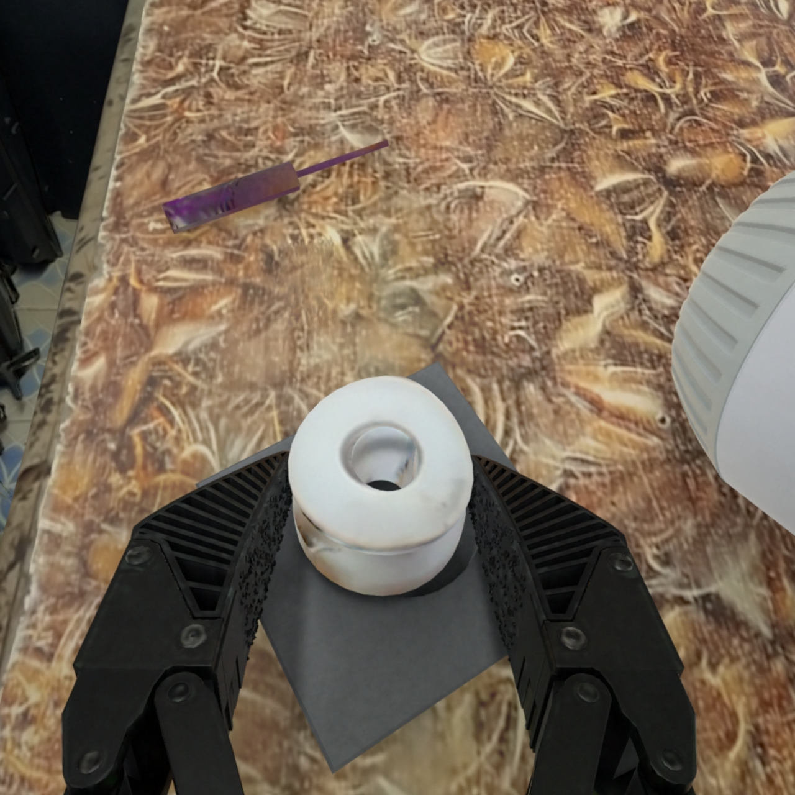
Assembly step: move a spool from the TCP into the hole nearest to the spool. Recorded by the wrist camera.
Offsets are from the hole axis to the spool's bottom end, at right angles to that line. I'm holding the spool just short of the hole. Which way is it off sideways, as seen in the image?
Left.
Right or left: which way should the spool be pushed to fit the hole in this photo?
It should be pushed to the right.
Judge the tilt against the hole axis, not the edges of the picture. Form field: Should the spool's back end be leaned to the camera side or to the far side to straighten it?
The back end should be leaned 9° to the camera side.
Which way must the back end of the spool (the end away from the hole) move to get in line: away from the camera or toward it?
Toward it
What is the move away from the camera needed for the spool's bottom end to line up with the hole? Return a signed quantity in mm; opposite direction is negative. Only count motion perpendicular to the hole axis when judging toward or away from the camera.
2
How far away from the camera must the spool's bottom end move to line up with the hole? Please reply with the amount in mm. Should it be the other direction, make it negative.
2
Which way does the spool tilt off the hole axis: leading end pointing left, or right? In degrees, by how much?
0°
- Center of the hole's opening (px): x=404, y=507
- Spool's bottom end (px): x=382, y=507
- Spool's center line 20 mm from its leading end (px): x=384, y=474
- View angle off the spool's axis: 27°
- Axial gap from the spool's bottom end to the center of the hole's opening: 5 mm
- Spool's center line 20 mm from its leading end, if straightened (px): x=383, y=484
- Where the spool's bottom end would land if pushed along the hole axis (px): x=381, y=512
